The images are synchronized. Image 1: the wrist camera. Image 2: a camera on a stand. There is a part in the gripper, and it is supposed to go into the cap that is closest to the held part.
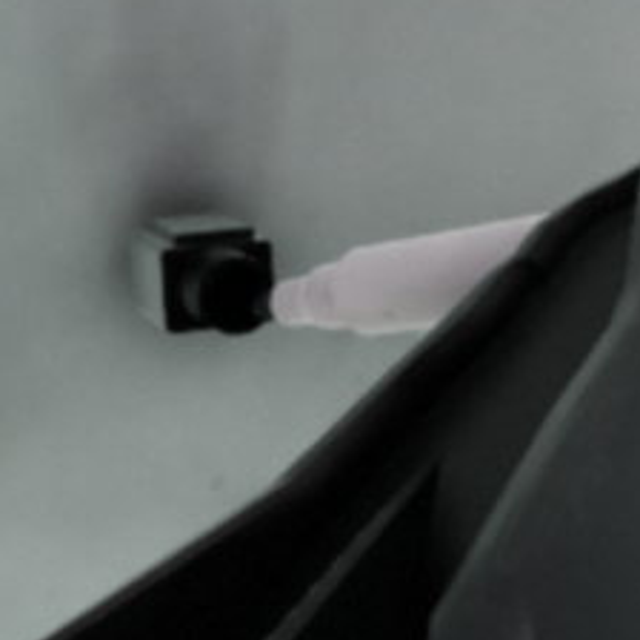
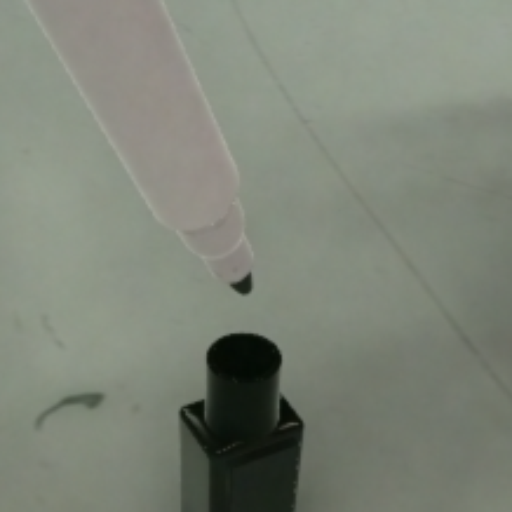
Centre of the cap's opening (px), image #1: (237, 296)
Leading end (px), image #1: (258, 307)
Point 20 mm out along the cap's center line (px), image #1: (278, 319)
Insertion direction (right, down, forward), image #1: [-0.39, -0.04, 0.92]
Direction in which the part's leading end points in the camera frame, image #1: [-0.73, 0.16, 0.66]
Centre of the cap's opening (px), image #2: (244, 356)
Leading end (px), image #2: (245, 289)
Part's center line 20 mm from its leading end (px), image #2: (188, 179)
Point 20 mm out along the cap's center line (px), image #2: (250, 210)
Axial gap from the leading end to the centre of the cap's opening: 10 mm
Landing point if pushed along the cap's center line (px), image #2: (242, 356)
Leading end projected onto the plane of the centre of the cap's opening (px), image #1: (238, 297)
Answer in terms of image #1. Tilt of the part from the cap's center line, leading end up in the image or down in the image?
Down
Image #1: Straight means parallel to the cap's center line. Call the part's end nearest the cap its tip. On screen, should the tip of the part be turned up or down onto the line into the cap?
up
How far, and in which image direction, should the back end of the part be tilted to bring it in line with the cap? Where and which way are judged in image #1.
24.6° to the left
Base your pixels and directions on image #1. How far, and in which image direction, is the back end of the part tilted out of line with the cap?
24.6° to the right
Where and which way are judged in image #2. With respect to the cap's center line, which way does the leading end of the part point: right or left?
Right
